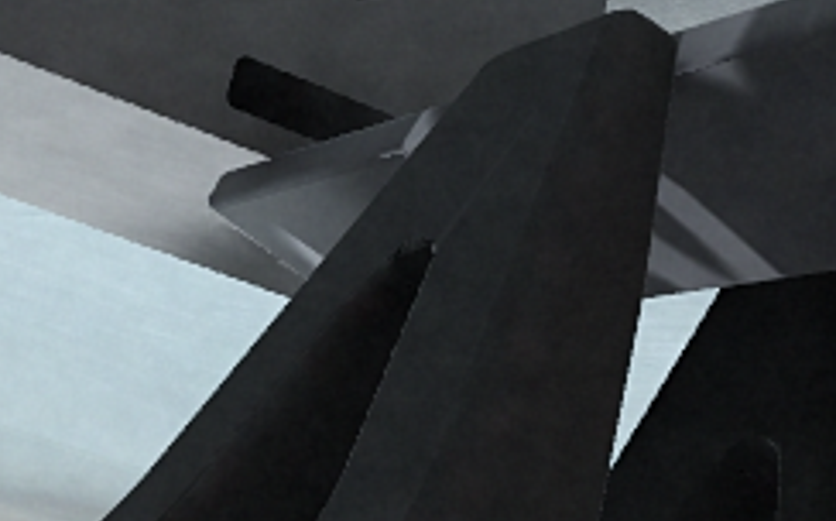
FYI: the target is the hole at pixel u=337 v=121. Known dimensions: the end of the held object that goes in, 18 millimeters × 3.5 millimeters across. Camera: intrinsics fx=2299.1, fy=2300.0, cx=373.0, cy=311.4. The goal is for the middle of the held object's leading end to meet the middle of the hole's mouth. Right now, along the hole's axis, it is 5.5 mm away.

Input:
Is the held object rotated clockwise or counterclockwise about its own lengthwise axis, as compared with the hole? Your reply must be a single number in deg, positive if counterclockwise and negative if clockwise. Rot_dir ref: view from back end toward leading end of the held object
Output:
-15.7
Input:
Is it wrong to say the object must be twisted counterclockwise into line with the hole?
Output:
No
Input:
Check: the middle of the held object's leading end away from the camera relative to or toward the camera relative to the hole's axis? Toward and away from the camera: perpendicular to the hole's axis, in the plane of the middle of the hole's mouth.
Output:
toward
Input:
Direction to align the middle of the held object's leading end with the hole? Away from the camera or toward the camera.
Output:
away
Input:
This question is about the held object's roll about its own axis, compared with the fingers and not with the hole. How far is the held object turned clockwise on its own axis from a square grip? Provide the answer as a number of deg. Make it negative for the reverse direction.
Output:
6.4
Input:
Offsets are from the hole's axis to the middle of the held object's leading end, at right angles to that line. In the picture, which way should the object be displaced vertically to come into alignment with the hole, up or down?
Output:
Up
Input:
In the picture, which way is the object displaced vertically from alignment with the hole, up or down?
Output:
Down
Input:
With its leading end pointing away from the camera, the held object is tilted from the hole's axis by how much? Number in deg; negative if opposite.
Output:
0.2
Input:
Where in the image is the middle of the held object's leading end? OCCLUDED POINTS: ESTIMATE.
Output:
(309, 256)
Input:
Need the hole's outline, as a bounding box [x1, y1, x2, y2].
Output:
[224, 52, 444, 186]
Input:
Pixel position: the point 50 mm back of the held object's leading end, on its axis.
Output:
(706, 165)
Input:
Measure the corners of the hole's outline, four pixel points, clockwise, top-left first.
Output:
(238, 52), (444, 136), (431, 186), (224, 104)
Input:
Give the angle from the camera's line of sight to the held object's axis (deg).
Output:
26.6°
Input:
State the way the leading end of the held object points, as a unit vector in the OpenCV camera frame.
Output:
[-0.46, 0.08, 0.88]
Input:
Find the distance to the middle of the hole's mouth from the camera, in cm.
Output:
17.9 cm
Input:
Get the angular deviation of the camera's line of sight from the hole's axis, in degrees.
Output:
28.3°
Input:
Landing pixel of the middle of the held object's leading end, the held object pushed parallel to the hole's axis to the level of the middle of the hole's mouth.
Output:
(277, 262)
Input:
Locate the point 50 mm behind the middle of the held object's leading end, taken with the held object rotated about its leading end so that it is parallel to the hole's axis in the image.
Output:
(711, 176)
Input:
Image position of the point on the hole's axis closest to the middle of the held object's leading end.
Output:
(370, 110)
